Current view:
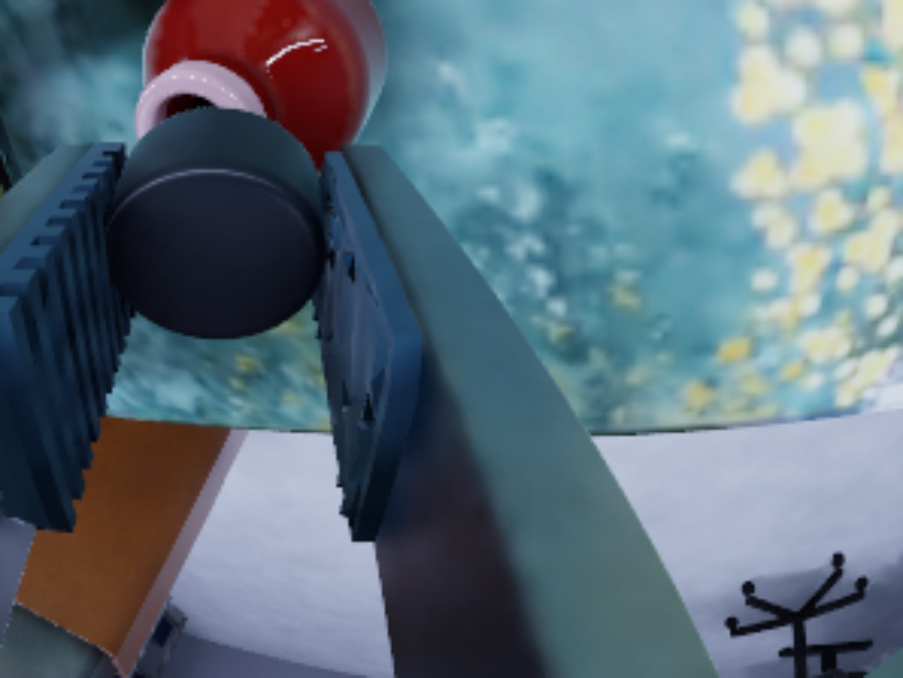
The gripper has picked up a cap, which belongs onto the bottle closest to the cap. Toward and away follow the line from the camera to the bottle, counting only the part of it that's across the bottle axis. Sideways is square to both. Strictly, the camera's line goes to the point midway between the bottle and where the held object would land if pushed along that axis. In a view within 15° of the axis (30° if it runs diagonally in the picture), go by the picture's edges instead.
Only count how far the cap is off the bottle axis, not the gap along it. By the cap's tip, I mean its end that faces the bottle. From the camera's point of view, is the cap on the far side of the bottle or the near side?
The near side

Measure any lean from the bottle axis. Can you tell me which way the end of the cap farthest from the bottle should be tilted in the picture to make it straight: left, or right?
Left

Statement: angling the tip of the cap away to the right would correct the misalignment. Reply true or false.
true

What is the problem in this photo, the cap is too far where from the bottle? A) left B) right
B

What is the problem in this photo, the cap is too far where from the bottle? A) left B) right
B
